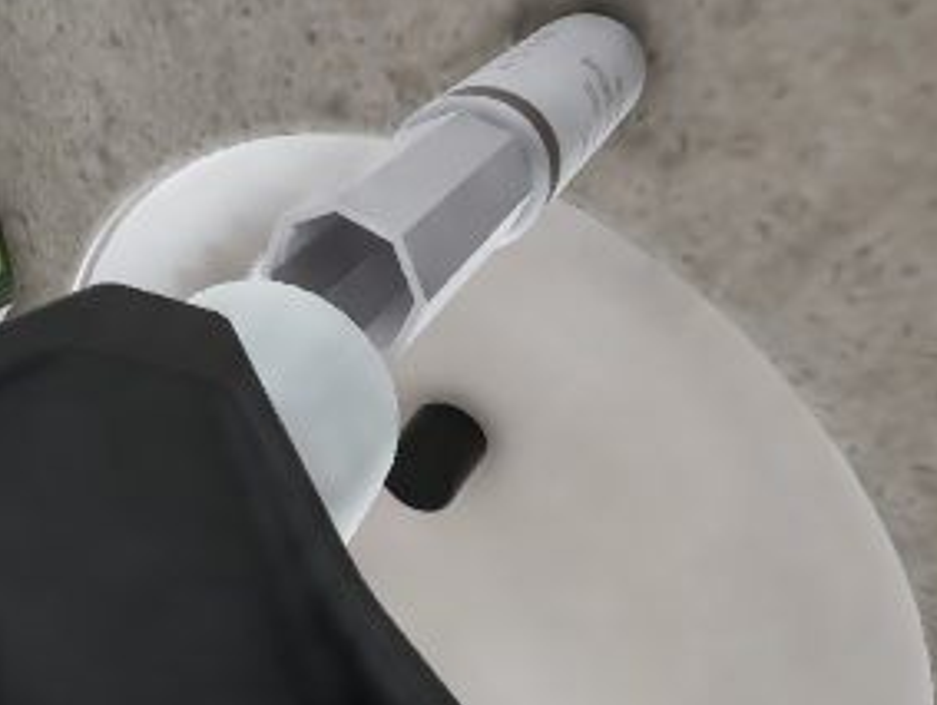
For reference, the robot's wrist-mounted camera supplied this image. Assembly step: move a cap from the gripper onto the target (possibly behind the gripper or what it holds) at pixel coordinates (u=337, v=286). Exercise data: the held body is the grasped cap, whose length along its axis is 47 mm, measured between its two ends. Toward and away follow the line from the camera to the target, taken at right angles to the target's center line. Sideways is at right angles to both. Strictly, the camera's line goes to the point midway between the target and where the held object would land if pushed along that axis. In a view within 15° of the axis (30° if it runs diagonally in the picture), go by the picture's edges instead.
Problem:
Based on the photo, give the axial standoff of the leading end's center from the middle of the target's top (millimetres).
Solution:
23.0
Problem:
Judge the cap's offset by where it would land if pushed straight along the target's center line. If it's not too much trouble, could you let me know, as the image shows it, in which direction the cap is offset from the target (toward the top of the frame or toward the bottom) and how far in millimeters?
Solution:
Toward the bottom of the frame, 4.8 mm
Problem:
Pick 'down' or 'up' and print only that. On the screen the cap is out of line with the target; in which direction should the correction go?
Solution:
up
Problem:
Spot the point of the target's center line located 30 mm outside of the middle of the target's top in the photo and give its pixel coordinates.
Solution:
(209, 398)
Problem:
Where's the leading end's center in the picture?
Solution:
(273, 398)
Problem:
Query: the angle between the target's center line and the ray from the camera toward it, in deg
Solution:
38
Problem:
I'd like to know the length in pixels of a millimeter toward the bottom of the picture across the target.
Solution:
7.4
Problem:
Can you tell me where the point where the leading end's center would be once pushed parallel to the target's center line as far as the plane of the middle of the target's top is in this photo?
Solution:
(362, 312)
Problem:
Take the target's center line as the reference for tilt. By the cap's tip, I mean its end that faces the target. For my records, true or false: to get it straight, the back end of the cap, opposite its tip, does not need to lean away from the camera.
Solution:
False
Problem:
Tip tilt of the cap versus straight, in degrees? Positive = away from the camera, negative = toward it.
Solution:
+12°
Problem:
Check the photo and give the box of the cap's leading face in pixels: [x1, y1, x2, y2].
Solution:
[164, 277, 402, 510]
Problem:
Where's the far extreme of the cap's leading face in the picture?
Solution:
(202, 461)
